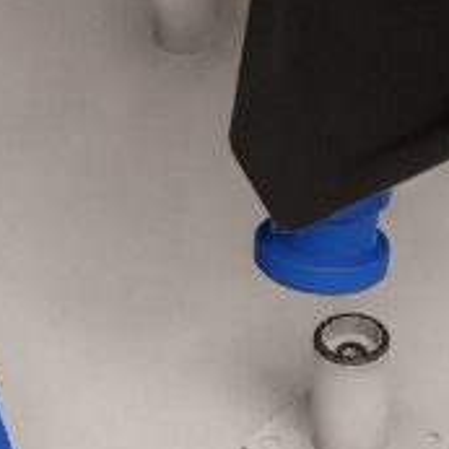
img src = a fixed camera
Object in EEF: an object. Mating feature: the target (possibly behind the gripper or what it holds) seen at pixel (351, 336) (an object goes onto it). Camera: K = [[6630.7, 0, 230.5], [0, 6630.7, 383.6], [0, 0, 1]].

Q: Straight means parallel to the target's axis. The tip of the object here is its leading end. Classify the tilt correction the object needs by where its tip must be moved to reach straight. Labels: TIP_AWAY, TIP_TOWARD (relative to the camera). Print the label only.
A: TIP_AWAY
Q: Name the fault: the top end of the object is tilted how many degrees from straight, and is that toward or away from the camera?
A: 13 degrees away from the camera
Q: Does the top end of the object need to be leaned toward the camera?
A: Yes
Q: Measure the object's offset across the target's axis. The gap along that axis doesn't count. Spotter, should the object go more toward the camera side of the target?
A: No
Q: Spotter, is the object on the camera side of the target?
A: Yes
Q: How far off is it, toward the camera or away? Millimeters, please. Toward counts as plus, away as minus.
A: +4.0 mm
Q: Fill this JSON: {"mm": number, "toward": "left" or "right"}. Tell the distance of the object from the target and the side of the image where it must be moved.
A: {"mm": 3.5, "toward": "right"}
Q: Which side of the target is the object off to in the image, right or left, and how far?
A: Left, 3.5 mm
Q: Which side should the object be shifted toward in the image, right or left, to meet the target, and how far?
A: Right, 3.5 mm
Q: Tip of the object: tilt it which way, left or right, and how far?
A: 5° to the right
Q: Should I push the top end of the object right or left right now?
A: Left
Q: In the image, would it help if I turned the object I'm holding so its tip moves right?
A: Yes
